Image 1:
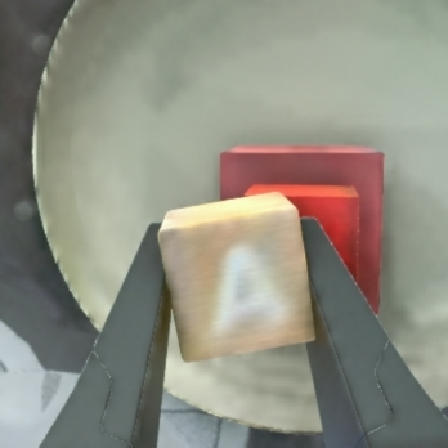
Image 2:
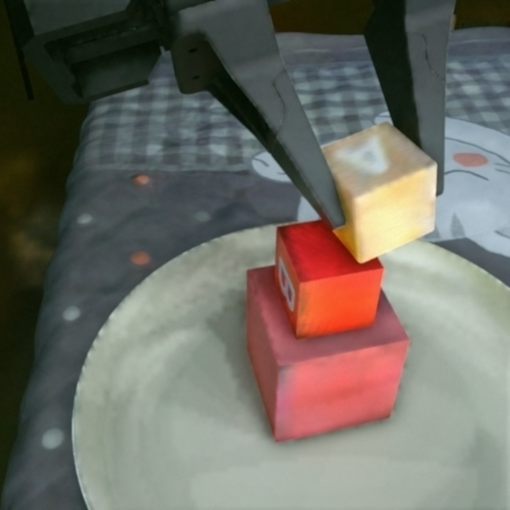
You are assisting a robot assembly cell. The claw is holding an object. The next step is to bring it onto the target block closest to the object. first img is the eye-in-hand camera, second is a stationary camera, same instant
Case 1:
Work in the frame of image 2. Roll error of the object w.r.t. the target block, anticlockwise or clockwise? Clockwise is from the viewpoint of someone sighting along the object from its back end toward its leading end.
Anticlockwise

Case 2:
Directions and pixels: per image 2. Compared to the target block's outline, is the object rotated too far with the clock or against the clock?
against

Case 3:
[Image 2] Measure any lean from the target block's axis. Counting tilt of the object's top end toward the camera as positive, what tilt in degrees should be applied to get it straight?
-4°

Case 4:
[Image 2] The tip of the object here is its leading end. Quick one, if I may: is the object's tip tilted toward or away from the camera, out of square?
Away

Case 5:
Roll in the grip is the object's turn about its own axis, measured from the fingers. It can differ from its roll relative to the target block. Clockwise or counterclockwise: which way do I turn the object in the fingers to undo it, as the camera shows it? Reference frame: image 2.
clockwise

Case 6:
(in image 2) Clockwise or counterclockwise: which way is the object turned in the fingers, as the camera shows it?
counterclockwise

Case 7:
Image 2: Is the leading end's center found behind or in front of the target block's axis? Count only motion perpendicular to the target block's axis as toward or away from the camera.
Behind

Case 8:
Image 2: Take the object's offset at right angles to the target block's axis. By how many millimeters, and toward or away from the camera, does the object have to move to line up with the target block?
7 mm toward the camera.

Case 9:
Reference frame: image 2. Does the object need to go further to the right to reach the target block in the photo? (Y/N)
N

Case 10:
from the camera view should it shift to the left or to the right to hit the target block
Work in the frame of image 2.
to the left
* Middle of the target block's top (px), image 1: [299, 252]
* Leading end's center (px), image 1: [233, 256]
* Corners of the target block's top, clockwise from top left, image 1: [241, 194], [360, 196], [356, 310], [242, 306]
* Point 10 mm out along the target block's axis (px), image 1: [298, 261]
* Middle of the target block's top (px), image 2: [328, 246]
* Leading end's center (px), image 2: [375, 223]
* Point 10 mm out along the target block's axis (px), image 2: [330, 224]
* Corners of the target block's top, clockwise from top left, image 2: [275, 226], [353, 213], [385, 267], [299, 283]
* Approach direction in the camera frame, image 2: [0.00, 0.73, 0.68]
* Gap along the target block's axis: 7 mm
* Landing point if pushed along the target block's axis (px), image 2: [372, 239]
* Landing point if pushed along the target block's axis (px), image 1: [236, 250]
